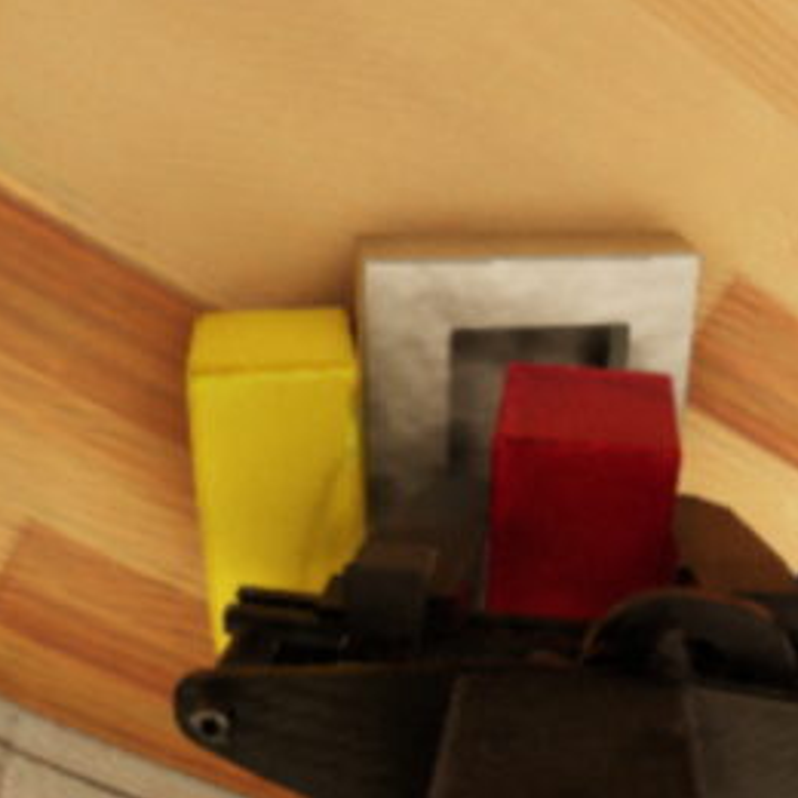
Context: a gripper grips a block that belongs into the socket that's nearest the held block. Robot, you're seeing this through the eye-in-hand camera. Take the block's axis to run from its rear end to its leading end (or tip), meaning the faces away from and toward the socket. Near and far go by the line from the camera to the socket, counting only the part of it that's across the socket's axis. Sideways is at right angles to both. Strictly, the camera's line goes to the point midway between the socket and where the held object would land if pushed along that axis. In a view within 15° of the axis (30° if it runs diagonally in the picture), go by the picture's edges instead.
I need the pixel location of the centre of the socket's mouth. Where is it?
(533, 485)
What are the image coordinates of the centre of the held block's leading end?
(576, 514)
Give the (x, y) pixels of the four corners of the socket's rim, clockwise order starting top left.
(449, 329), (631, 322), (603, 615), (444, 629)
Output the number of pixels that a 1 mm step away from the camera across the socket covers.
4.4
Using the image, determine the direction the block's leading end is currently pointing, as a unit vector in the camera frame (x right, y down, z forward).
[0.08, -0.37, 0.93]
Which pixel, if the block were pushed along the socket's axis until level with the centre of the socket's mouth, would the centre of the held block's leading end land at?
(564, 490)
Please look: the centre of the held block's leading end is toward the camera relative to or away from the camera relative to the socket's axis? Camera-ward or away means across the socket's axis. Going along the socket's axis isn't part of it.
Away
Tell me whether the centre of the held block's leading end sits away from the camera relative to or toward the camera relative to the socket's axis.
Away
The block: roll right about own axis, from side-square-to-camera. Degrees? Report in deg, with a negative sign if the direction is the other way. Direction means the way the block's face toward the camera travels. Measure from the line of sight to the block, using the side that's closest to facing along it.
2
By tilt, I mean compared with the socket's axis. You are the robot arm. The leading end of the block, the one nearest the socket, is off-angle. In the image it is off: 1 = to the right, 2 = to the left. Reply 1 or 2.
1
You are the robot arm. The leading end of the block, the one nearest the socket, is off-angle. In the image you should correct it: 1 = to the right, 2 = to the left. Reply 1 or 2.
2
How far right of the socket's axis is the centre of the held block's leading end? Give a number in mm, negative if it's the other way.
5.1
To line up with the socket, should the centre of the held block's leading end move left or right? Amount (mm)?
Left, 5.1 mm
